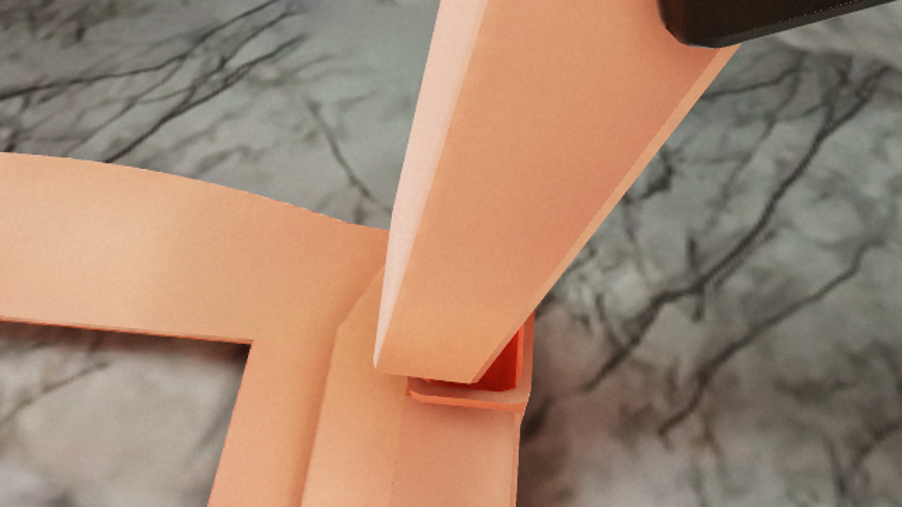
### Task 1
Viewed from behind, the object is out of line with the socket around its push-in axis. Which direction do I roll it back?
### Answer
Clockwise
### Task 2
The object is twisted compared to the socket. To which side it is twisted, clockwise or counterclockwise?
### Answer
Counterclockwise
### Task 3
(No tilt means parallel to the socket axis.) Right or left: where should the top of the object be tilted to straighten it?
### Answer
left
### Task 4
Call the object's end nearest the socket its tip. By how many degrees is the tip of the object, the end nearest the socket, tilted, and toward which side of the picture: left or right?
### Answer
13.7° to the left
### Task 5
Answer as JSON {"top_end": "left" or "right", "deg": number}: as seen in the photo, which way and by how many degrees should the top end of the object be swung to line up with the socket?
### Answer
{"top_end": "left", "deg": 13.7}
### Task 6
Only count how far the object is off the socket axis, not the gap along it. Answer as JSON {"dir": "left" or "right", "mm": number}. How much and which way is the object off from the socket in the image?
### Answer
{"dir": "left", "mm": 8.4}
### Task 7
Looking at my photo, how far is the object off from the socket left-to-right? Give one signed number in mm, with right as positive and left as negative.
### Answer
-8.4 mm
